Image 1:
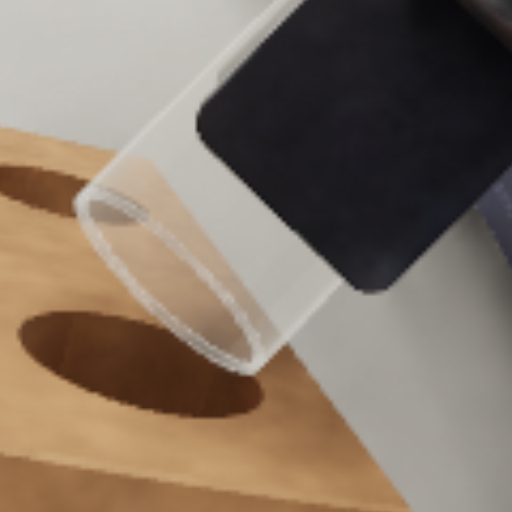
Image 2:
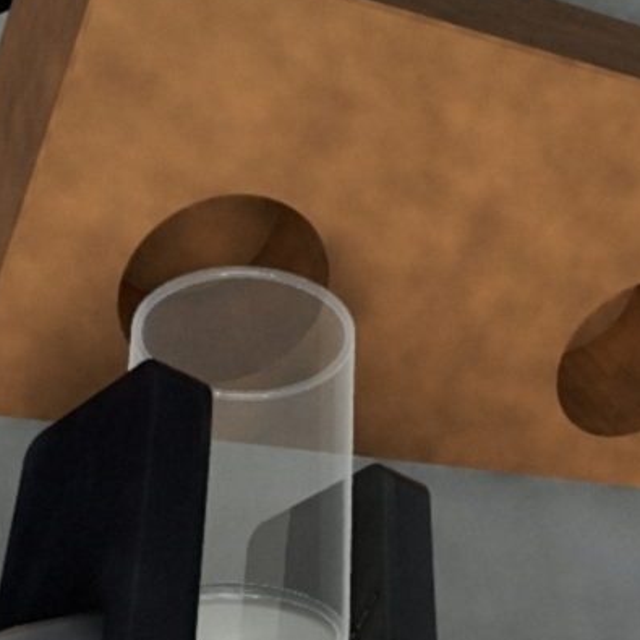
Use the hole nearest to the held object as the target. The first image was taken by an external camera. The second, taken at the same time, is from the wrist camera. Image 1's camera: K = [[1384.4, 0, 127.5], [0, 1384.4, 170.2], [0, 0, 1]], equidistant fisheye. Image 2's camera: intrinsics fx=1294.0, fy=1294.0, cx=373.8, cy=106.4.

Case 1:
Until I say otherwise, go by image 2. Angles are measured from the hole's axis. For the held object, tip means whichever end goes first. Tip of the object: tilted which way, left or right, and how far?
23° to the right
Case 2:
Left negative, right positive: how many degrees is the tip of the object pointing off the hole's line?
23°
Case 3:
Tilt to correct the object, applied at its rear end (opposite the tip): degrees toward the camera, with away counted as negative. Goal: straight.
16°
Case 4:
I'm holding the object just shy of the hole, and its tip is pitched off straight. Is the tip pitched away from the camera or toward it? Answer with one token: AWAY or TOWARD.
TOWARD
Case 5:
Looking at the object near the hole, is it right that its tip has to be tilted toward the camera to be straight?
No
